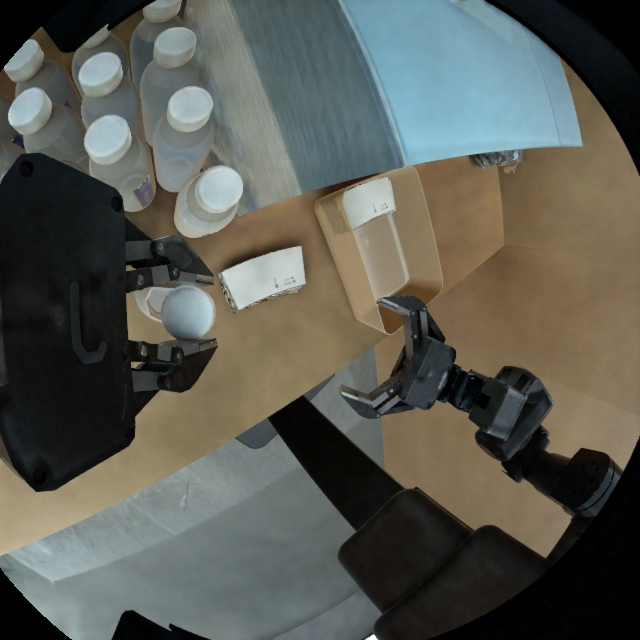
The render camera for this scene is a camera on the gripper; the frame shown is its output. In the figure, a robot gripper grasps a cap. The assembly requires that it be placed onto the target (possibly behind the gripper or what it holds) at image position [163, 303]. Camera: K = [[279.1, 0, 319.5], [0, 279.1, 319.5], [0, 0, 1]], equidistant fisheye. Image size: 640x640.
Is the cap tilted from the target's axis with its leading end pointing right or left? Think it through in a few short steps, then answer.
Leading end at (190, 312)
10 mm back along its center line: (188, 313)
If it were straight, that would be at (191, 316)
The difference has a component of 3.0 px left
At about 1.66 px/mm, that's 3.0 / 1.66 = 1.8 mm
Its back end leans asin(1.8 / 10) = 10° that way, so its leading end points right
So: right
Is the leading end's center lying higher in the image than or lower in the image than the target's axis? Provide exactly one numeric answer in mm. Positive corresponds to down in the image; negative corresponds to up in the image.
4.8
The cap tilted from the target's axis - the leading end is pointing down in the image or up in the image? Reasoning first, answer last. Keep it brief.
Leading end at (190, 312)
10 mm back along its center line: (188, 313)
If it were straight, that would be at (191, 316)
The difference has a component of 3.9 px up in the image
At about 1.67 px/mm, that's 3.9 / 1.67 = 2.3 mm
Its back end leans asin(2.3 / 10) = 13° that way, so its leading end points down in the image
So: down
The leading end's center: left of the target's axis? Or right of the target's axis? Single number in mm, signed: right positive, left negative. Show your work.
Leading end at (190, 312), target at (163, 303)
Gap along the axis ≈ 17.6 mm
Pushed straight on, it lands at (188, 307)
Its miss has a component of 24.2 px right
Scale that way ≈ 1.44 px/mm
Offset = 24.2 / 1.44 = 16.8 mm
So: 16.8
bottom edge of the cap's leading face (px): (193, 339)
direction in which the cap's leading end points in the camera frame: [-0.33, -0.03, 0.94]
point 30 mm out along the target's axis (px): (162, 313)
